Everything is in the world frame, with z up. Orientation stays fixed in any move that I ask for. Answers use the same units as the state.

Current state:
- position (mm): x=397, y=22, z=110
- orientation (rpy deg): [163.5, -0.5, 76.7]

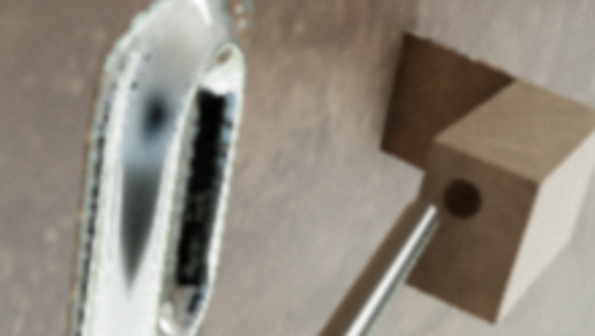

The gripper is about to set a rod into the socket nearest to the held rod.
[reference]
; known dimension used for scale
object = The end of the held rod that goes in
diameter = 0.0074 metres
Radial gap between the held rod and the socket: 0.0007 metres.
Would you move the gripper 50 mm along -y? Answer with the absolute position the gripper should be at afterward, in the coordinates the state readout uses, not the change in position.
x=397, y=-28, z=110
